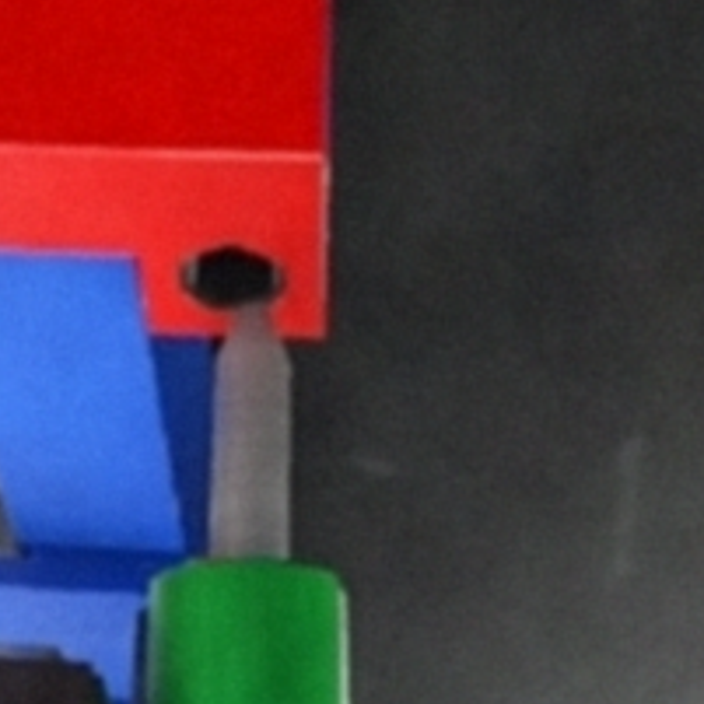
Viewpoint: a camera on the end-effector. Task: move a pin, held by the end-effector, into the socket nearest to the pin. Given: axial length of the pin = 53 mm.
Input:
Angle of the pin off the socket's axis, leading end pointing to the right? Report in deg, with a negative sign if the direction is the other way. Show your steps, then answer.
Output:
Leading end at (254, 311)
30 mm back along its center line: (248, 654)
If it were straight, that would be at (238, 634)
The difference has a component of 11.7 px to the right
At about 13.72 px/mm, that's 11.7 / 13.72 = 0.9 mm
Its back end leans asin(0.9 / 30) = 2° that way, so its leading end points to the left
Answer: -2
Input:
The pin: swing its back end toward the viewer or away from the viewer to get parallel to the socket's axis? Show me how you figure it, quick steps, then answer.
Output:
If it were straight, the pin would be seen about 53° from end-on
It's seen about 62° from end-on
Its back end leans 62 - 53 = 9° away from the viewer, so its leading end points toward the viewer
Answer: toward
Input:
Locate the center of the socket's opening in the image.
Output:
(231, 282)
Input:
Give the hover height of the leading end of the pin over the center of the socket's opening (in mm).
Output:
3.1 mm
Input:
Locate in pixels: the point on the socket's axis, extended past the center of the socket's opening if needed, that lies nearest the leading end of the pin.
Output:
(229, 310)
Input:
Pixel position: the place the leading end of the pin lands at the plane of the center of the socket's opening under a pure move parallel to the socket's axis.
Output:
(255, 282)
